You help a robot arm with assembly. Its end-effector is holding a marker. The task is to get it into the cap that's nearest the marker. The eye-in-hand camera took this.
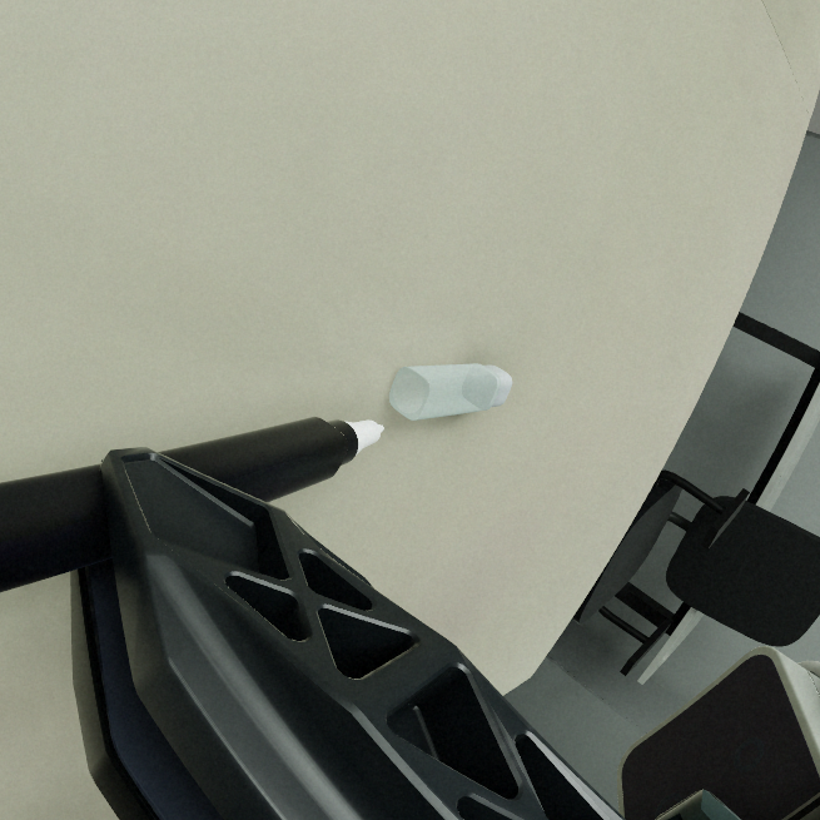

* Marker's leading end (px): [382, 427]
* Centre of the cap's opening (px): [408, 393]
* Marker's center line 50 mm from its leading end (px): [219, 478]
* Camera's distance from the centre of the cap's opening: 14.5 cm
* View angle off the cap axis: 42°
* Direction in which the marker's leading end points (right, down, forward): [0.49, 0.04, 0.87]
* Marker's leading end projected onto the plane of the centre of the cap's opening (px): [415, 423]

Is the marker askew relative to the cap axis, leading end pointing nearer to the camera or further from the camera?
Further

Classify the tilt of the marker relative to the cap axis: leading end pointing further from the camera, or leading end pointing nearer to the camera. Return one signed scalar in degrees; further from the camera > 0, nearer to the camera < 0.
17

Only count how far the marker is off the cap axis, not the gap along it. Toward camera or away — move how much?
1 mm away from the camera.

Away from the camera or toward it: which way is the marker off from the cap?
toward

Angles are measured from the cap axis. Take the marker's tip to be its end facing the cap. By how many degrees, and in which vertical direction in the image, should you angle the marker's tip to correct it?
5° down

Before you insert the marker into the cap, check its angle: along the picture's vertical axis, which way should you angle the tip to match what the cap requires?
Down
